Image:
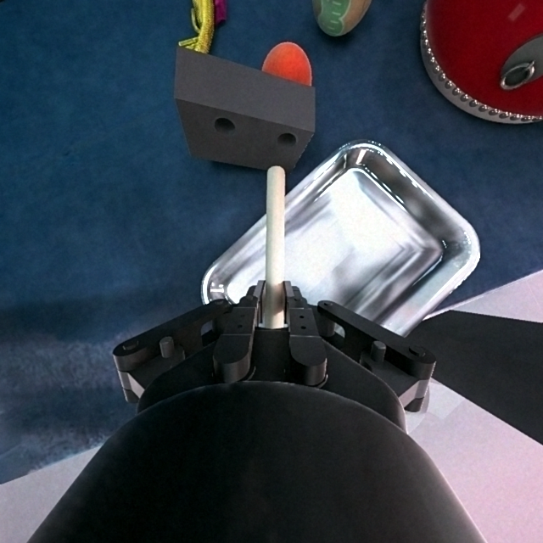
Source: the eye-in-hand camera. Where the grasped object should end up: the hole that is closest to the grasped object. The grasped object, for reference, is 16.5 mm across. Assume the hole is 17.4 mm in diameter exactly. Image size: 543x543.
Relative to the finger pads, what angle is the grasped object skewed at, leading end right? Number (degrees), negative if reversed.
0
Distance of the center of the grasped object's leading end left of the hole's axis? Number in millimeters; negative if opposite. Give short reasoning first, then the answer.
Leading end at (276,170), hole at (286,140)
Gap along the axis ≈ 23.0 mm
Pushed straight in, it lands at (276,147)
Its miss has a component of 10.0 px left
Scale that way ≈ 1.07 px/mm
Offset = 10.0 / 1.07 = 9.3 mm
So: 9.3
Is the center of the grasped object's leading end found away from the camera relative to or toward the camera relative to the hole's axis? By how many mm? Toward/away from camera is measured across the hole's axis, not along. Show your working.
Leading end at (276,170), hole at (286,140)
Gap along the axis ≈ 23.0 mm
Pushed straight in, it lands at (276,147)
Its miss has a component of 6.1 px away from the camera
Scale that way ≈ 0.83 px/mm
Offset = 6.1 / 0.83 = 7.3 mm
So: Away, 7.3 mm
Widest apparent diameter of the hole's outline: 19 px
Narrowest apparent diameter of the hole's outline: 15 px
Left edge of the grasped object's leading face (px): (268,170)
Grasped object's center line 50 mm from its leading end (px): (275,220)
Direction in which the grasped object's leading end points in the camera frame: [0.02, -0.99, 0.10]
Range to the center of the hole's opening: 20.5 cm
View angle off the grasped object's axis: 55 degrees
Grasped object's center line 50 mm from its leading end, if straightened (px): (275,221)
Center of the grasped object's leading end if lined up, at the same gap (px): (286,164)
